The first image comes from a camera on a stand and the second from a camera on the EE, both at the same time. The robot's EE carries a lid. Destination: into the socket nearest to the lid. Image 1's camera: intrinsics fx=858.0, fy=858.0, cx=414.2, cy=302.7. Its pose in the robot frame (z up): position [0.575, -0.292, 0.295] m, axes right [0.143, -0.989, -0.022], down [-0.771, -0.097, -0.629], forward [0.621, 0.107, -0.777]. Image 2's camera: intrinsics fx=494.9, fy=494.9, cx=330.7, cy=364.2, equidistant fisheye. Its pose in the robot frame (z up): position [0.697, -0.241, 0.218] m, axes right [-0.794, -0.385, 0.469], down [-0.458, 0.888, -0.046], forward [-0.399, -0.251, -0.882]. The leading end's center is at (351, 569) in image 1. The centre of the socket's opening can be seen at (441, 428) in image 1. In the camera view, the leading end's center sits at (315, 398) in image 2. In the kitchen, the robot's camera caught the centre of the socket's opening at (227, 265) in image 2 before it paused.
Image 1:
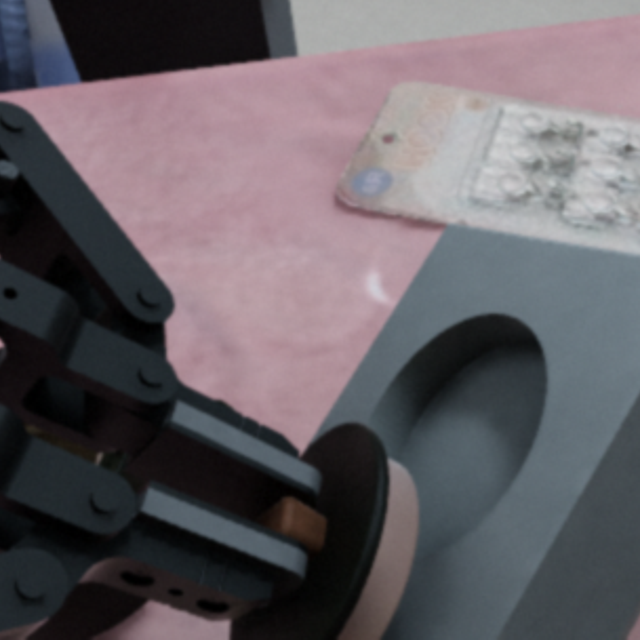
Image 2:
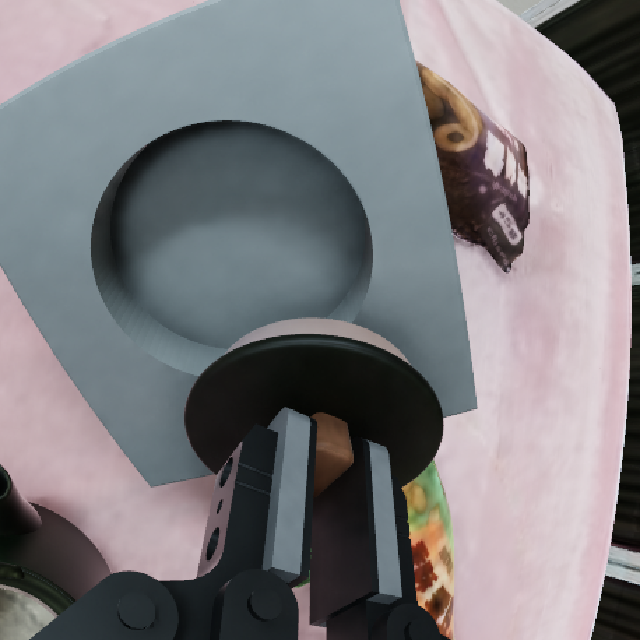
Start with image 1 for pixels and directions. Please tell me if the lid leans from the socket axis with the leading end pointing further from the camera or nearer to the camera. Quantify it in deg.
7° nearer
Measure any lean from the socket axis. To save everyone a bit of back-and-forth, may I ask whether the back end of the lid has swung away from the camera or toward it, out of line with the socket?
Away
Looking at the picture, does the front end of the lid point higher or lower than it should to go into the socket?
higher
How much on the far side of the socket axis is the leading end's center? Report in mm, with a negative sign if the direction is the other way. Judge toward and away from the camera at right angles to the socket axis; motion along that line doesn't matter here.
-5.5
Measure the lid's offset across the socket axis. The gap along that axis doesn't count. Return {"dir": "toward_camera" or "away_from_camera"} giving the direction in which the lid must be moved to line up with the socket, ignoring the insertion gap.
{"dir": "away_from_camera"}
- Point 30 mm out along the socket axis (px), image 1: (349, 369)
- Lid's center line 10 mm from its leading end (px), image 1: (314, 553)
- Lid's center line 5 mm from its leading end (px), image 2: (314, 413)
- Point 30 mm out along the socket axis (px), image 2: (208, 338)
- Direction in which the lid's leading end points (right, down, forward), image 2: [0.02, -0.68, 0.74]
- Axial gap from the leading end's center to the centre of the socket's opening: 7.0 mm
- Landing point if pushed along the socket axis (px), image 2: (314, 381)
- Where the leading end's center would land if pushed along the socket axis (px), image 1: (374, 580)
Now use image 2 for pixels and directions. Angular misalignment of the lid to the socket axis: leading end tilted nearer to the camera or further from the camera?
Nearer
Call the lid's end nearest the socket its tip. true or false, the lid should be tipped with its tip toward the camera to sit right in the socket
false
